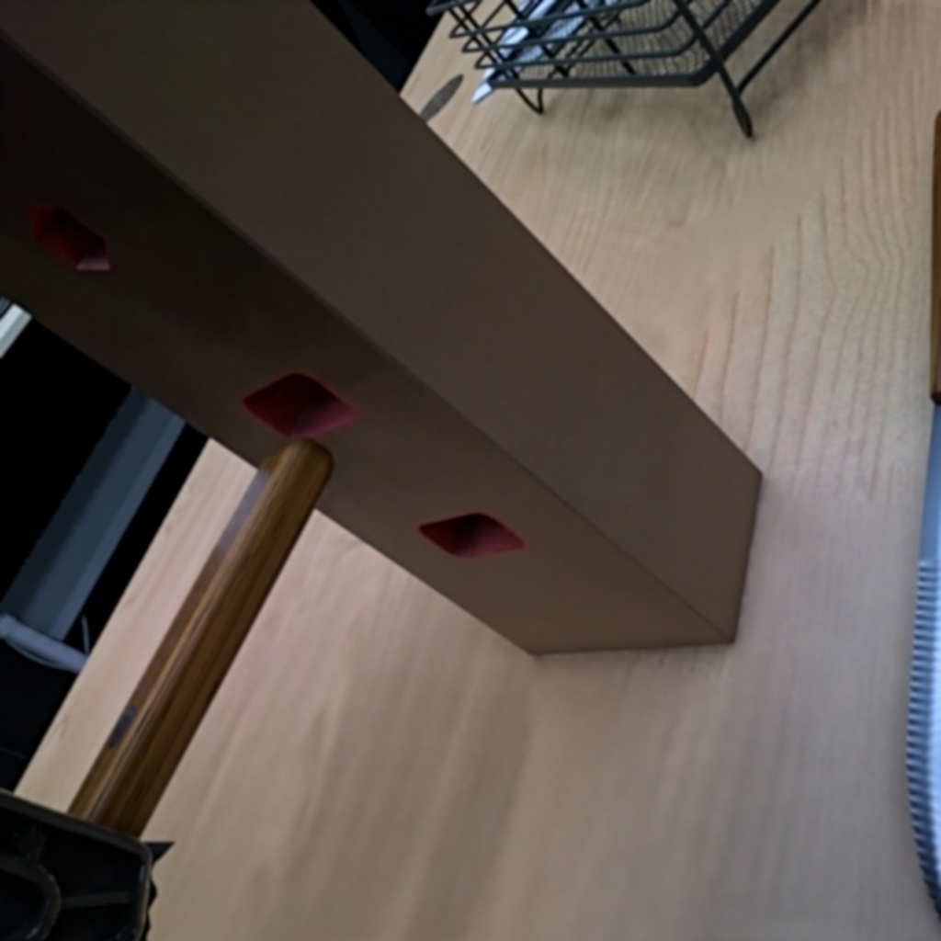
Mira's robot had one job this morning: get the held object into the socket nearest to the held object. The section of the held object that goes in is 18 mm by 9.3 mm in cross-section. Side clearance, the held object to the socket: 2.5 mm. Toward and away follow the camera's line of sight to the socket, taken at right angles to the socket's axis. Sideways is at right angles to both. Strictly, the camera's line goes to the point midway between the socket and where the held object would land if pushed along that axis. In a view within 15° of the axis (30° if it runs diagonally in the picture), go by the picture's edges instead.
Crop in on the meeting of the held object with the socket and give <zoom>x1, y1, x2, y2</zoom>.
<zoom>120, 340, 580, 800</zoom>
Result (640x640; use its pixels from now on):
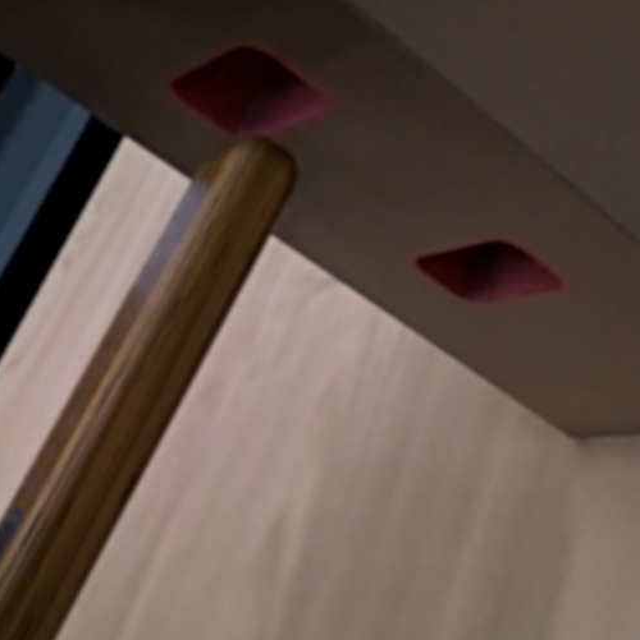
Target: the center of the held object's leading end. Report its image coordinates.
(260, 151)
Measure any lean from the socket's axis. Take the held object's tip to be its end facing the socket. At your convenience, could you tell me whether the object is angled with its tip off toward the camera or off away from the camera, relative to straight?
Toward
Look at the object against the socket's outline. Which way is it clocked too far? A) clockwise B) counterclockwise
B
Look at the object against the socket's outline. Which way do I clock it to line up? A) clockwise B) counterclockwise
A
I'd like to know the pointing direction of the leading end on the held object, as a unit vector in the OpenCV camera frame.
[0.36, -0.82, 0.45]
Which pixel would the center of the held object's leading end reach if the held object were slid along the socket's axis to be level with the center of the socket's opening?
(277, 115)
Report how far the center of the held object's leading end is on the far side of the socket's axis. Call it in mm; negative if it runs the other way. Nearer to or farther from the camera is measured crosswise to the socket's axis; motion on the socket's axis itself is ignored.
+1
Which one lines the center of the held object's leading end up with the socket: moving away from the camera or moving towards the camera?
towards
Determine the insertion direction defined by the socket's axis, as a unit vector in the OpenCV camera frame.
[0.30, -0.82, 0.49]
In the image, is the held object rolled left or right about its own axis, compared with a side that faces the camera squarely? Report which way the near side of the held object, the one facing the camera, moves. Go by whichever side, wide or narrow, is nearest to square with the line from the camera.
right
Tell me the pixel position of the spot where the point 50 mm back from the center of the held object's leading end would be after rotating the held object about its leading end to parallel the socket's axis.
(85, 512)
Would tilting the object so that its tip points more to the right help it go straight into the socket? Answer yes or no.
no
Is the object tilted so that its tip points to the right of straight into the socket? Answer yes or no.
yes
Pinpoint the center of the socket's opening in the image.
(247, 95)
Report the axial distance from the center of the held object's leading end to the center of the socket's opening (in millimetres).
6 mm
